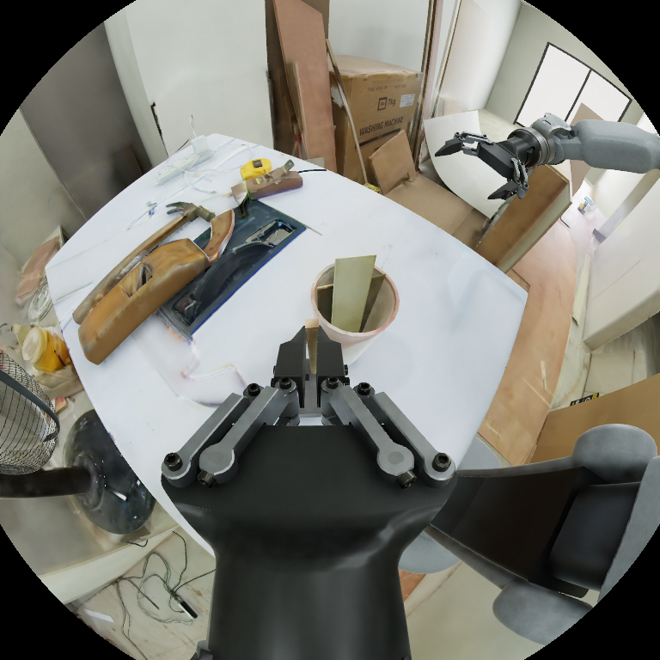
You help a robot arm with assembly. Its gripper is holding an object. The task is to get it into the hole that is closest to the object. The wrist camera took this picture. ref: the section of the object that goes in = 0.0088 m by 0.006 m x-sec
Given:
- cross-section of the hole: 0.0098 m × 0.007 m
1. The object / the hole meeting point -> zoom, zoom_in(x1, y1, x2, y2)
zoom_in(260, 320, 360, 420)
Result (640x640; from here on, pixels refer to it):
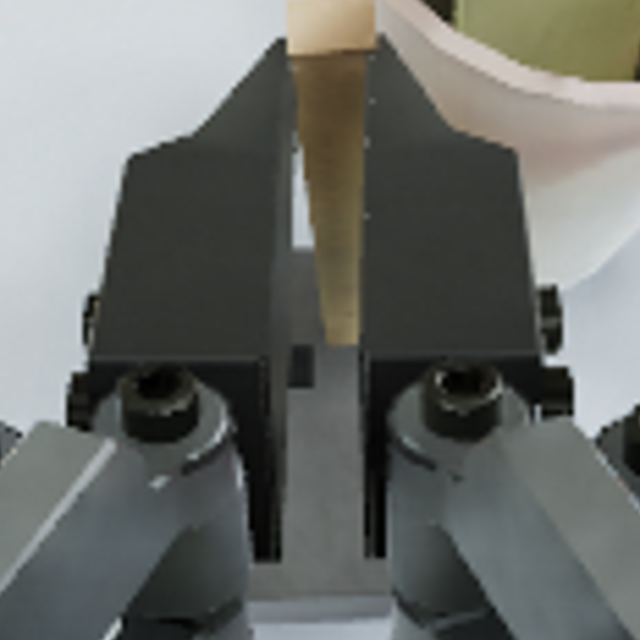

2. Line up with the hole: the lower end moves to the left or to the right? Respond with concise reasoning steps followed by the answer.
Lower end at (353, 326), hole at (282, 367)
Gap along the axis ≈ 3.6 mm
Pushed straight in, it lands at (353, 332)
Its miss has a component of 70.2 px to the right
Scale that way ≈ 6.33 px/mm
Offset = 70.2 / 6.33 = 11.1 mm
So: left

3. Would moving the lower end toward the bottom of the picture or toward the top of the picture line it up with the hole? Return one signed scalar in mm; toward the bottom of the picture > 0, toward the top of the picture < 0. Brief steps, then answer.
Lower end at (353, 326), hole at (282, 367)
Gap along the axis ≈ 3.6 mm
Pushed straight in, it lands at (353, 332)
Its miss has a component of 37.0 px toward the top of the picture
Scale that way ≈ 6.07 px/mm
Offset = 37.0 / 6.07 = 6.1 mm
So: 6.1

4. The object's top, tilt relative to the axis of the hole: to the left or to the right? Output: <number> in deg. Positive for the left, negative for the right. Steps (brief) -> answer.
Lower end at (353, 326)
50 mm back along its center line: (344, 226)
If it were straight, that would be at (352, 226)
The difference has a component of 8.1 px to the left
At about 7.78 px/mm, that's 8.1 / 7.78 = 1.0 mm
Its top leans asin(1.0 / 50) = 1° that way, so its lower end points to the right
So: 1

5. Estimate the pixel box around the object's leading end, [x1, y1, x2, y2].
[324, 305, 382, 347]

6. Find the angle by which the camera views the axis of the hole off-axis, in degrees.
14 deg

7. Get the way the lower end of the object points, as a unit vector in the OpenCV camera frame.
[-0.03, 0.41, 0.91]

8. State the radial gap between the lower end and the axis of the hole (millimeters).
12.6 mm
